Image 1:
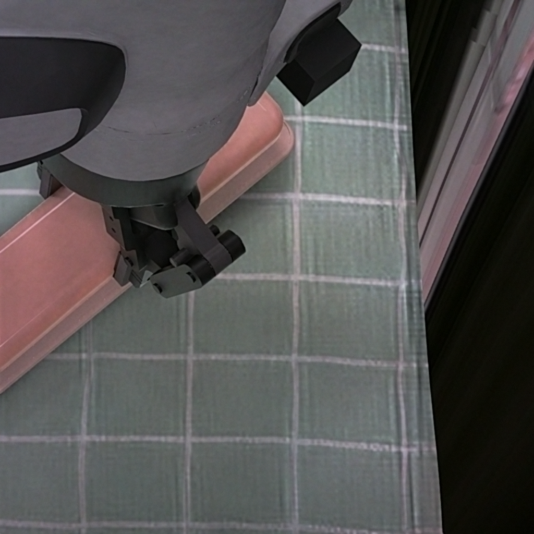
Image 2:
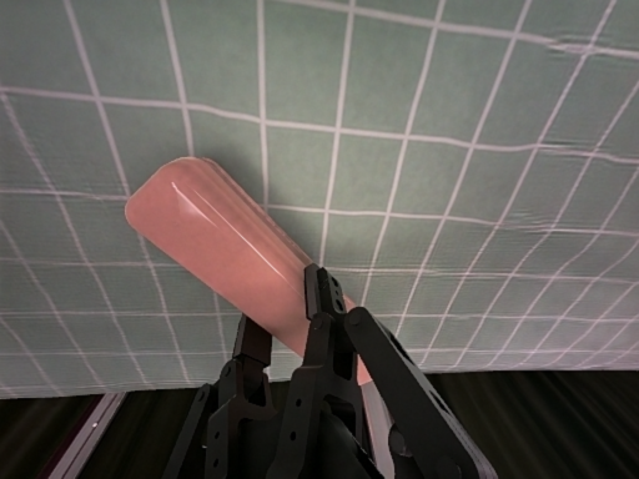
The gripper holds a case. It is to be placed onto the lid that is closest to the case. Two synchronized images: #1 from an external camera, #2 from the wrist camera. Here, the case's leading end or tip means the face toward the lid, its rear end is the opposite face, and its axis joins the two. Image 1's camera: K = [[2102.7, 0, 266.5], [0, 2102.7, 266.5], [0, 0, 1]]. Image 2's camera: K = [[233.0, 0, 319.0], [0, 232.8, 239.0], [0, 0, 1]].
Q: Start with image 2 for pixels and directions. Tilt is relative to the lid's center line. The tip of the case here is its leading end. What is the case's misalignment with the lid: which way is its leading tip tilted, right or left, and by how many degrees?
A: Right, 4 degrees

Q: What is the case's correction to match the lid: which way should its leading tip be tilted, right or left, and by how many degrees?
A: Left, 4 degrees

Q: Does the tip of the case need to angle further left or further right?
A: Further left

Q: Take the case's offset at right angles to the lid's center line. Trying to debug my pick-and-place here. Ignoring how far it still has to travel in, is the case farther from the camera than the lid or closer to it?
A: Closer

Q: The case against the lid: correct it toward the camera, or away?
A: away

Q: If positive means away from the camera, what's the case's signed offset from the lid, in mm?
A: -5.5 mm
